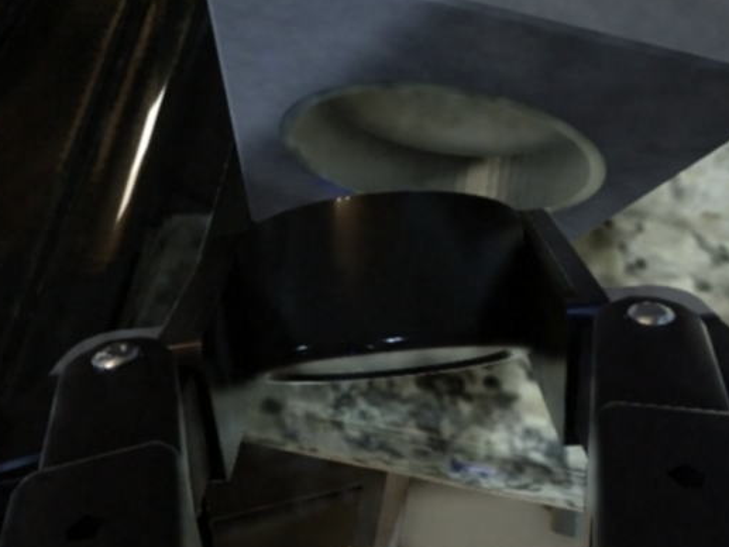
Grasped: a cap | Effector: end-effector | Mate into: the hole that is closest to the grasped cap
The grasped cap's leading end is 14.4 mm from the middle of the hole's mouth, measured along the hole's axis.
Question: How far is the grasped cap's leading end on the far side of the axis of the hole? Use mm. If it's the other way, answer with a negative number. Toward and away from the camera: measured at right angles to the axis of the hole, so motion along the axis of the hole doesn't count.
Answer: 0.7
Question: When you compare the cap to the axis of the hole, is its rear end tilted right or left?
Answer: right
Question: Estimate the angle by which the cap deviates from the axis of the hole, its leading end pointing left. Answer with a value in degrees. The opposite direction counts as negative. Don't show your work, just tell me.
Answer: 14.6
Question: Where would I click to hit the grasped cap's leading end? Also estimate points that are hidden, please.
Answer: [381, 237]
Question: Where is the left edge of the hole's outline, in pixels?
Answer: [294, 138]
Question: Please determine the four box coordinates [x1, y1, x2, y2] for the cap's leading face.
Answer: [238, 189, 520, 271]
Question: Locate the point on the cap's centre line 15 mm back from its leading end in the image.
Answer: [389, 328]
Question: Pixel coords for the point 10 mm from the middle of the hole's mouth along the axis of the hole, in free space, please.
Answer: [430, 218]
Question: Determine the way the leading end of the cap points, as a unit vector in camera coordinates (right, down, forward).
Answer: [-0.10, -0.95, 0.28]
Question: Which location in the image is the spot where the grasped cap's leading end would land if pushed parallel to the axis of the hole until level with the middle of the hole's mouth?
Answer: [395, 157]
